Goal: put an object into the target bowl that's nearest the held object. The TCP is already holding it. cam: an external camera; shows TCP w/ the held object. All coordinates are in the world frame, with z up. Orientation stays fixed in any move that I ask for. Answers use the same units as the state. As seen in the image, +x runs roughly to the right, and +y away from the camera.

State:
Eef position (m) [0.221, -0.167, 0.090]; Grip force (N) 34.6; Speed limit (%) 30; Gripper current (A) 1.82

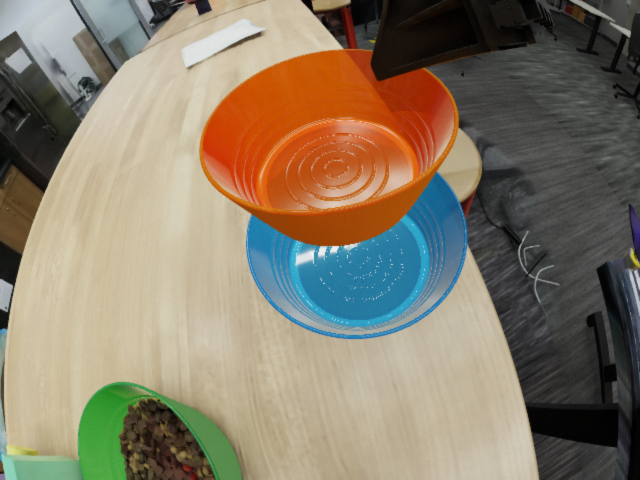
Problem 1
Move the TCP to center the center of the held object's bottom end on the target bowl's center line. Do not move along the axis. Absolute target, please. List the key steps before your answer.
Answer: Now at [0.221, -0.167, 0.090]
Move by [0.010, -0.031, 0.000]
x: 0.221 + 0.010 = 0.231
y: -0.167 - 0.031 = -0.198
z: 0.090 + 0.000 = 0.090
Final answer: [0.231, -0.198, 0.090]
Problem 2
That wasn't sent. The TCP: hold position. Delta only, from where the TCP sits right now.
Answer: [0.000, 0.000, 0.000]
